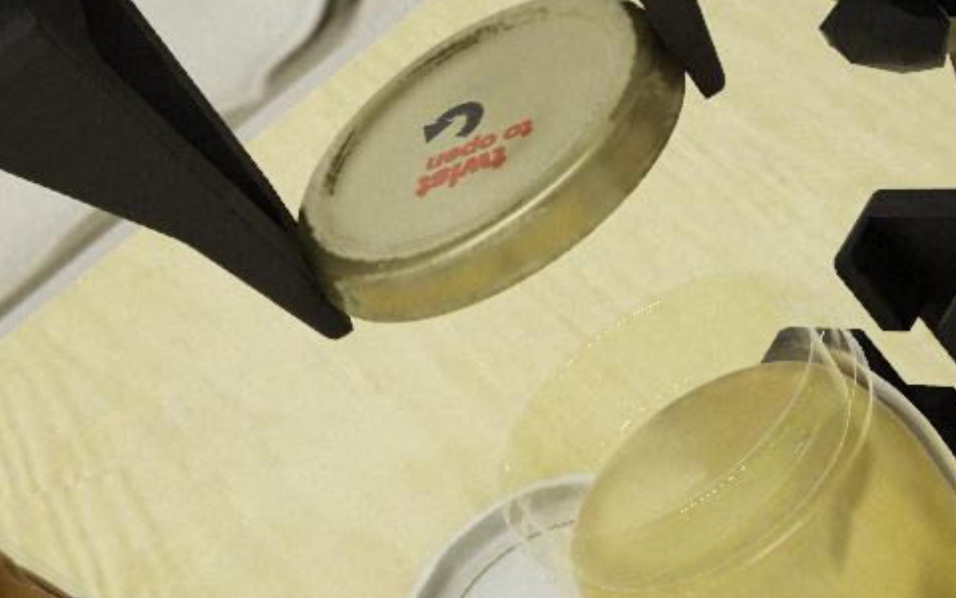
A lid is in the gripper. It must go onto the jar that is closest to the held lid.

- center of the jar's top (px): (657, 402)
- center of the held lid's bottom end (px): (501, 173)
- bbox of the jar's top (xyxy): [493, 266, 826, 544]
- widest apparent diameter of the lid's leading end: 429 px
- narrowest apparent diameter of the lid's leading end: 200 px
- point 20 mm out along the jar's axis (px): (579, 296)
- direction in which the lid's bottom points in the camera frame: [0.53, 0.69, 0.49]
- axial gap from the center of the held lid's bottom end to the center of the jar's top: 3.16 cm
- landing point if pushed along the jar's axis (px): (623, 341)
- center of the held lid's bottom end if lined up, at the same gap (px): (532, 232)

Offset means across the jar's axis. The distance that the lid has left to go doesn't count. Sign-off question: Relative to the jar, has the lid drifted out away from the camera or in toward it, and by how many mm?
Out away from the camera, 17.7 mm

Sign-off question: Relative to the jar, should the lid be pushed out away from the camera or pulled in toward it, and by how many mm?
In toward the camera, 17.7 mm
